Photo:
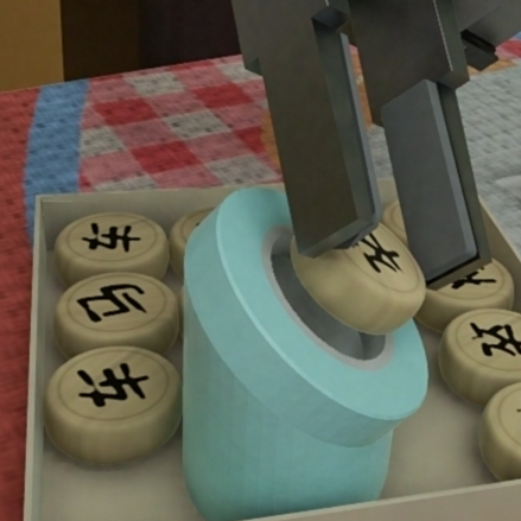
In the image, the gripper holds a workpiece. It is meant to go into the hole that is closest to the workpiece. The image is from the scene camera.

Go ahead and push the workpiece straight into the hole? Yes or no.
No. Tilt the workpiece's rear end 5.7° toward the bottom of the picture, pivoting on its leading end. Shift the workpiece 0.003 m to the near side. Then slide it straight in.
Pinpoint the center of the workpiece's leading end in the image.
[341, 286]
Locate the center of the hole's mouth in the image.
[329, 295]
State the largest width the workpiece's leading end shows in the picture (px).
135 px
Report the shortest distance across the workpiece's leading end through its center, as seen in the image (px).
61 px
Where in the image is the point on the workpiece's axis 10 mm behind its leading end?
[372, 252]
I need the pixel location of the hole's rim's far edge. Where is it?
[354, 273]
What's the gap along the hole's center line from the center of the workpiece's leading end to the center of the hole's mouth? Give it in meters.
0.001 m
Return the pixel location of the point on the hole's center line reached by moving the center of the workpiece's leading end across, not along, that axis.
[335, 290]
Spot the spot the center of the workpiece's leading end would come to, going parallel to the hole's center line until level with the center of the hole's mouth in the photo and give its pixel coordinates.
[336, 291]
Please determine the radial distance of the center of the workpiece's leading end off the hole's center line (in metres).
0.003 m
